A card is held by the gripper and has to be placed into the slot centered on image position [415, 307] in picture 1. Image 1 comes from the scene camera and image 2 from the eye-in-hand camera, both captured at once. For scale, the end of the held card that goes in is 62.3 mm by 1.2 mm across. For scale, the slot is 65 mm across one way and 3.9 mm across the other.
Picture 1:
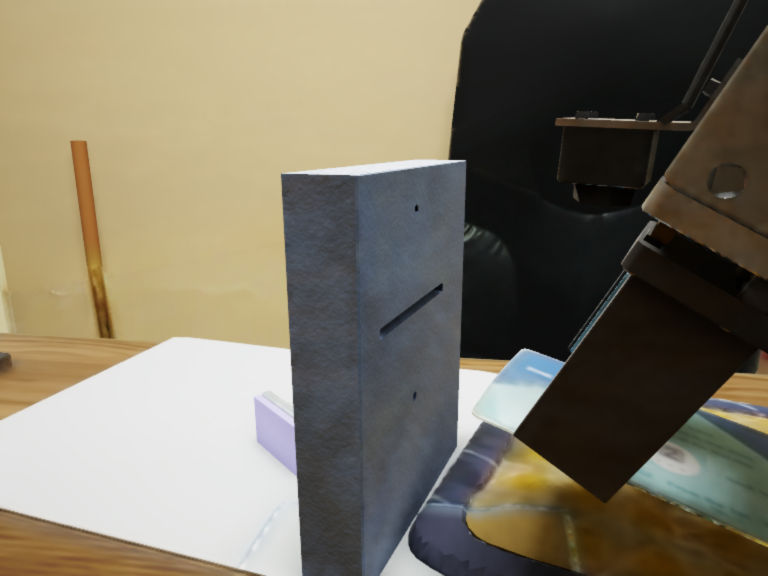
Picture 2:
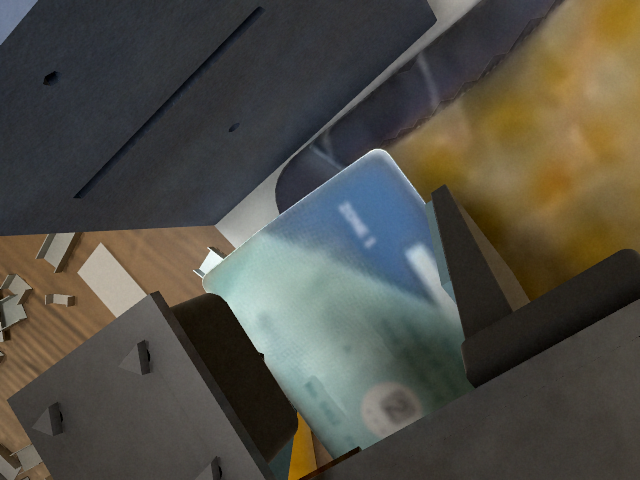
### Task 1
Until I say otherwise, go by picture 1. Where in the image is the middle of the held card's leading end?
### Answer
[496, 375]
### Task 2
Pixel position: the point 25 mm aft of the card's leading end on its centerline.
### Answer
[564, 402]
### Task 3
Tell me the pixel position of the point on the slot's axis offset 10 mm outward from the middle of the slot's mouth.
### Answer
[440, 310]
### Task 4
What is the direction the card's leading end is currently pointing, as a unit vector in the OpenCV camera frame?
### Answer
[-0.86, -0.31, 0.40]
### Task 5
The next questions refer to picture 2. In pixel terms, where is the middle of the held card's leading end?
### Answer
[281, 212]
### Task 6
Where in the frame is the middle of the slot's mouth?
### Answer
[164, 108]
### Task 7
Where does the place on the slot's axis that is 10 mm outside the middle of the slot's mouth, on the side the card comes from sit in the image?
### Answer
[188, 141]
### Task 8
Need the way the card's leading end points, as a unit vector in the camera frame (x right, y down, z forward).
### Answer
[-0.59, -0.80, -0.05]
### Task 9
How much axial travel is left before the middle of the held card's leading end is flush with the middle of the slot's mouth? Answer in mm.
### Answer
31.8 mm
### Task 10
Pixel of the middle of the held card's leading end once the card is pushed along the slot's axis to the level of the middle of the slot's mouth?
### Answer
[210, 120]
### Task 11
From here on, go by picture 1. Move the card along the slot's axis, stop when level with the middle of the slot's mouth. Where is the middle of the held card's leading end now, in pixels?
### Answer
[415, 362]
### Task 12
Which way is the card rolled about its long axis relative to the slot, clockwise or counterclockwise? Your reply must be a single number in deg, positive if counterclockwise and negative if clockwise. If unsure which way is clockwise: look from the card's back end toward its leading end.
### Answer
1
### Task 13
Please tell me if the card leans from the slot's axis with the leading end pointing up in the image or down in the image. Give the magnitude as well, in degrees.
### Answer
12° up
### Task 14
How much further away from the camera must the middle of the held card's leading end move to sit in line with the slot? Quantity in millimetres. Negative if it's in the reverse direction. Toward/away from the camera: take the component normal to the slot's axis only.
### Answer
-8.3
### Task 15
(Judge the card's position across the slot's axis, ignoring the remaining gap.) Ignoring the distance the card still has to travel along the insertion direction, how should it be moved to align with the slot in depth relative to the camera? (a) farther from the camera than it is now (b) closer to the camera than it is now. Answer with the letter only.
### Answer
b
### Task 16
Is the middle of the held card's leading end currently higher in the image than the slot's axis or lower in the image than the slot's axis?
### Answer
lower
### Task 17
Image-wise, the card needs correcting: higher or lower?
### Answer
Higher
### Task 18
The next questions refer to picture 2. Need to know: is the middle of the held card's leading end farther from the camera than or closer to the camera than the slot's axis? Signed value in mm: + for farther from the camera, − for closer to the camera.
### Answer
21.0
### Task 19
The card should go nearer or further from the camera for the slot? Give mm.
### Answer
Nearer, 21.0 mm.
